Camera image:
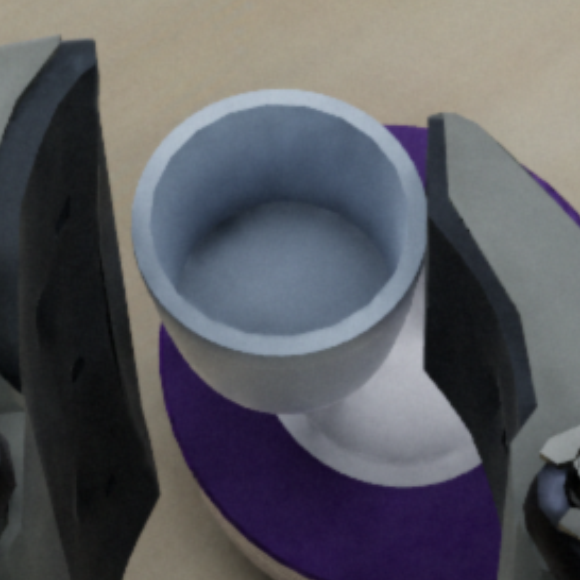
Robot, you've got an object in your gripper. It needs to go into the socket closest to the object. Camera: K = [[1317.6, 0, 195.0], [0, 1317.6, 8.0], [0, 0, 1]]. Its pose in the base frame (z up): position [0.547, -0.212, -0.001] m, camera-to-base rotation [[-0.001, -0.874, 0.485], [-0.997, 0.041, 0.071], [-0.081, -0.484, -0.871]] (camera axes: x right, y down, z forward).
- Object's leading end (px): (285, 308)
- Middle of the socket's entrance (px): (394, 340)
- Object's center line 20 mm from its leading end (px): (279, 226)
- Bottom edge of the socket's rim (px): (403, 463)
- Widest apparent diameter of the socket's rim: 241 px
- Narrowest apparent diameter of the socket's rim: 228 px
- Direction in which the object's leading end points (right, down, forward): [0.09, 0.59, 0.80]
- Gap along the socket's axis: 16 mm
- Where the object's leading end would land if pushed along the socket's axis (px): (288, 344)

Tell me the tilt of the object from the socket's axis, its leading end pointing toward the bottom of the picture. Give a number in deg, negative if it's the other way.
7

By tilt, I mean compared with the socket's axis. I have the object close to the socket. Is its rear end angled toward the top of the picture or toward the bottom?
Top

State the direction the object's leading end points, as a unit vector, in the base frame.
[-0.13, -0.01, -0.99]

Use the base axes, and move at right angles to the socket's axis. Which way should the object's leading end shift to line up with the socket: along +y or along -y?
-y

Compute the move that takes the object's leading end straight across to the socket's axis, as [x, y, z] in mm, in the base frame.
[0.2, -12.9, 0.0]

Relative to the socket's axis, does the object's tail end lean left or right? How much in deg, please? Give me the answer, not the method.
0 degrees
